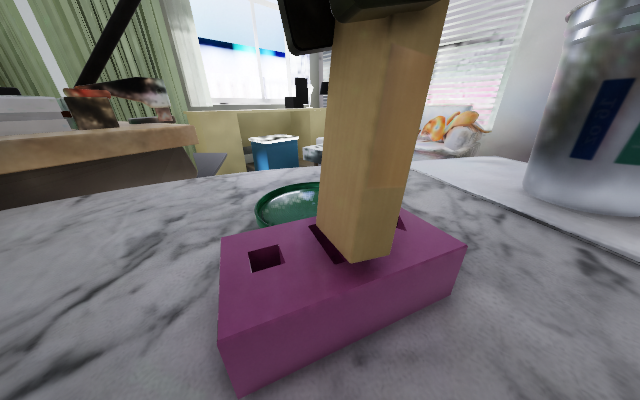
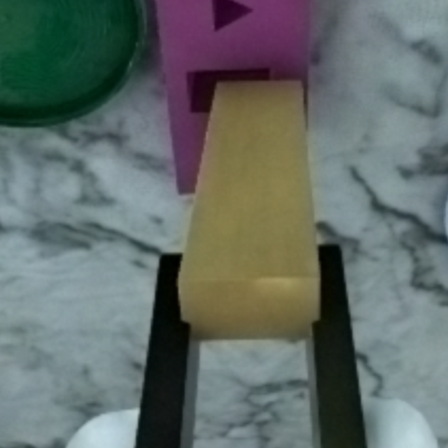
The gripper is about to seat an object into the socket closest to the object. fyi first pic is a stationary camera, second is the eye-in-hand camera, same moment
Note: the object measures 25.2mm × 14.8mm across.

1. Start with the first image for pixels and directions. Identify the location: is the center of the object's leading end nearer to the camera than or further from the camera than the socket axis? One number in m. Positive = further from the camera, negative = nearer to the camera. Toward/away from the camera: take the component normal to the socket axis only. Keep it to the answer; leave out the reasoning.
-0.008

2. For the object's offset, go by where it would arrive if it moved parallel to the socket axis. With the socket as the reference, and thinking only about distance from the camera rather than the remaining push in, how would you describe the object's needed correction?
Further from the camera

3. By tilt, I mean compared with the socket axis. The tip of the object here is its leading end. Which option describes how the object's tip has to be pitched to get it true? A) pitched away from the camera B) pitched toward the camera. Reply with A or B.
A

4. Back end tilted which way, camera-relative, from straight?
Away from the camera.

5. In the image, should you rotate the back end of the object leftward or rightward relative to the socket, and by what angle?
Leftward, 5°
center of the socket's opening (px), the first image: (337, 237)
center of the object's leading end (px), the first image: (348, 238)
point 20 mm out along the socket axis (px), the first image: (338, 191)
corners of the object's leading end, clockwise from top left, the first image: (315, 225), (347, 221), (390, 255), (350, 265)
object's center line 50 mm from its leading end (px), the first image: (374, 74)
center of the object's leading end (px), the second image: (260, 101)
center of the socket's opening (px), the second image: (230, 91)
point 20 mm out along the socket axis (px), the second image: (229, 134)
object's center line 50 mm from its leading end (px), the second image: (254, 217)
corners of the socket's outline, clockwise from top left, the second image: (185, 71), (272, 68), (273, 109), (189, 113)
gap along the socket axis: 0.005 m
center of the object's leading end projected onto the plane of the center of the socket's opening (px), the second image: (259, 91)
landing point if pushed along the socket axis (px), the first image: (348, 251)
